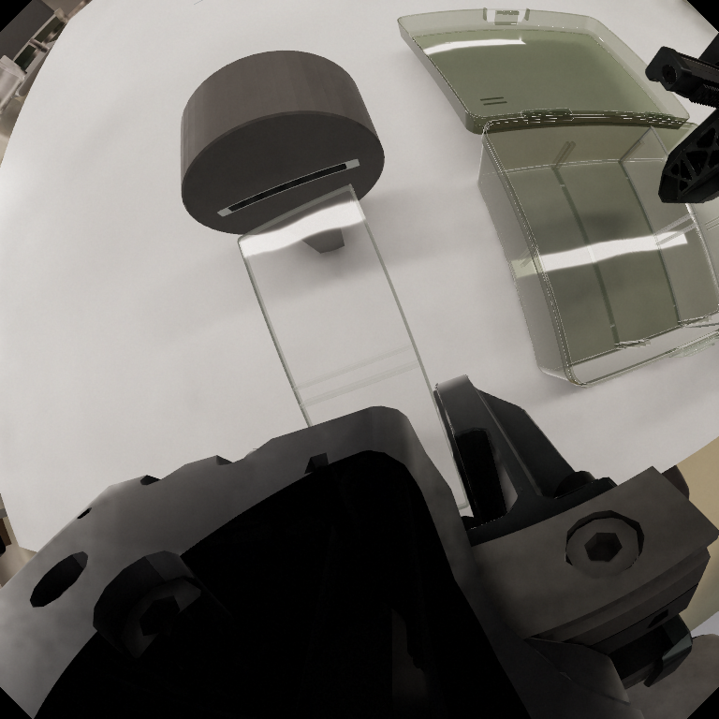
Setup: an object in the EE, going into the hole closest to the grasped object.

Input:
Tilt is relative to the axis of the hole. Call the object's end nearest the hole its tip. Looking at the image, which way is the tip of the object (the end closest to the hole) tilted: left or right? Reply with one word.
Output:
left

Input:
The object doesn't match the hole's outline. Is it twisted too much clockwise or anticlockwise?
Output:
anticlockwise

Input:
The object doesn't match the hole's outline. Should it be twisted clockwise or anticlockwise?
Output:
clockwise

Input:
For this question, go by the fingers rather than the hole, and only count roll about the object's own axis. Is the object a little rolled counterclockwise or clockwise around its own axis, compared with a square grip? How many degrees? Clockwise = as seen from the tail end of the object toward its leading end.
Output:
counterclockwise, 1.5°

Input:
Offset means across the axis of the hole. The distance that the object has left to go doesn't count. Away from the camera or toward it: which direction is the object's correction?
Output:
Away from the camera.

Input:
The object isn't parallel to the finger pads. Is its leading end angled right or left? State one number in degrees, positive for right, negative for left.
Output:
0.6

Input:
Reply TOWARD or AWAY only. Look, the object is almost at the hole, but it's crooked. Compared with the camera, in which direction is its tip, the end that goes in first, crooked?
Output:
TOWARD

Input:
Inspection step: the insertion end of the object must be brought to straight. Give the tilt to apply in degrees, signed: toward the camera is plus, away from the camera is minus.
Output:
-6.9°
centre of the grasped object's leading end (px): (291, 211)
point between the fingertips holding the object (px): (376, 421)
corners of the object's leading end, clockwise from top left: (237, 238), (349, 184), (350, 186), (239, 239)
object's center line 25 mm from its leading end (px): (319, 283)
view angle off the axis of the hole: 55.5°
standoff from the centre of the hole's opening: 11.1 mm
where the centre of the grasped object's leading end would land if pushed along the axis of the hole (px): (285, 183)
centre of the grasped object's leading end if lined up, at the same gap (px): (291, 214)
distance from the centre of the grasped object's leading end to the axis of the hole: 1.8 mm
